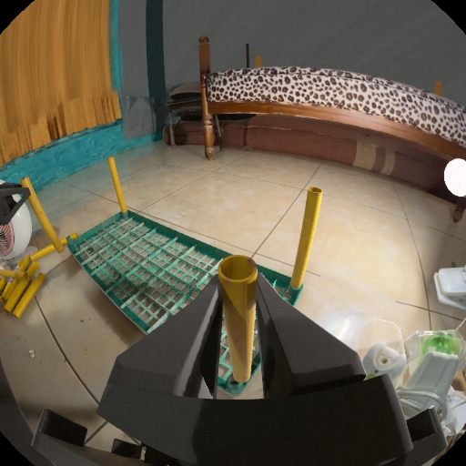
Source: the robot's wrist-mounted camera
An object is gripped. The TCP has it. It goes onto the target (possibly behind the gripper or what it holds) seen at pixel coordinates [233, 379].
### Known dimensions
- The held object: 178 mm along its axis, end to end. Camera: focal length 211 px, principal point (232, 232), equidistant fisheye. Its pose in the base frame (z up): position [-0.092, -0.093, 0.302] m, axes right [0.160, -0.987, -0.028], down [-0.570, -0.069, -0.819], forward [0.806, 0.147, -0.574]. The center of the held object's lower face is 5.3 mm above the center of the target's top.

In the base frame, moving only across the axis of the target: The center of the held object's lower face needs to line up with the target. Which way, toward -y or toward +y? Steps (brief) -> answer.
Move to the right ≈ -9.3 mm, along [0.18, -0.98, 0.00]
Move further from the camera ≈ -3.8 mm, along [0.98, 0.18, 0.00]
y: -9.3 × -0.98 + -3.8 × 0.18 = 8.4 mm
So: +y

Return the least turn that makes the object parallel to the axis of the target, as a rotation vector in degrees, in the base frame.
[1, 0, 0]

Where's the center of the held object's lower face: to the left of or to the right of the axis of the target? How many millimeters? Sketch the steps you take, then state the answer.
Lower end at (241, 375), target at (233, 379)
Gap along the axis ≈ 5.3 mm
Pushed straight on, it lands at (241, 376)
Its miss has a component of 8.0 px to the right
Scale that way ≈ 0.86 px/mm
Offset = 8.0 / 0.86 = 9.3 mm
So: Right, 9.3 mm

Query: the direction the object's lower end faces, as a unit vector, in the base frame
[-0.01, -0.02, -1.00]

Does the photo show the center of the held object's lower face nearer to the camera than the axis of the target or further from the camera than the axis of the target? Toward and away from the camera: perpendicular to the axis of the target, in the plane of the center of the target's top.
Further

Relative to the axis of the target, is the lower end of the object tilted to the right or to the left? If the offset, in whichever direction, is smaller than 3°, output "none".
none

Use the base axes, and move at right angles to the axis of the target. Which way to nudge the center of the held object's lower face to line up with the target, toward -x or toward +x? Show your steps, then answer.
Move to the right ≈ -9.3 mm, along [0.18, -0.98, 0.00]
Move further from the camera ≈ -3.8 mm, along [0.98, 0.18, 0.00]
x: -9.3 × 0.18 + -3.8 × 0.98 = -5.4 mm
So: -x
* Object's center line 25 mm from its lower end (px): (241, 369)
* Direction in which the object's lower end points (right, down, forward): [0.04, 0.82, 0.57]
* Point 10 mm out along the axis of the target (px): (233, 377)
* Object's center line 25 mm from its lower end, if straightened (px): (242, 369)
